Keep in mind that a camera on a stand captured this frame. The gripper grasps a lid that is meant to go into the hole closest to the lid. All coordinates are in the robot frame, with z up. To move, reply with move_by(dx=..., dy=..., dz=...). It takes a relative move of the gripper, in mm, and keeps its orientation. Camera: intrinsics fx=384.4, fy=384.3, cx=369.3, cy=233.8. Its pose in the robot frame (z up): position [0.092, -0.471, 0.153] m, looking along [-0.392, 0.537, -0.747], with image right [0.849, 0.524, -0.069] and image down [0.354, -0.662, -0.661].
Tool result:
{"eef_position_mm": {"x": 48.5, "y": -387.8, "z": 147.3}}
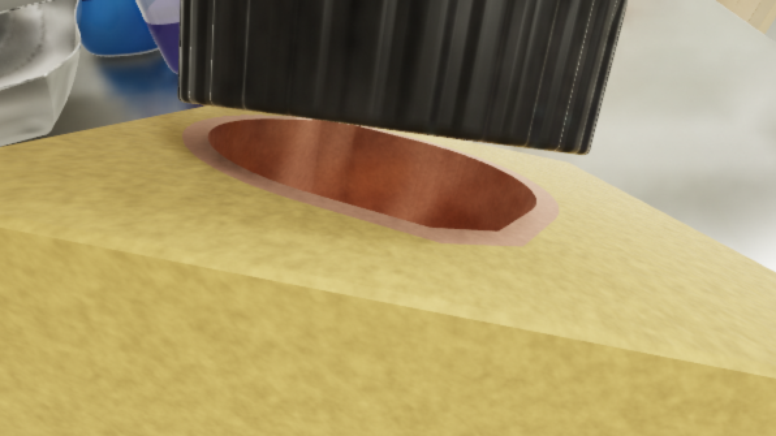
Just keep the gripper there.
move_by(dx=0.0, dy=0.0, dz=0.0)
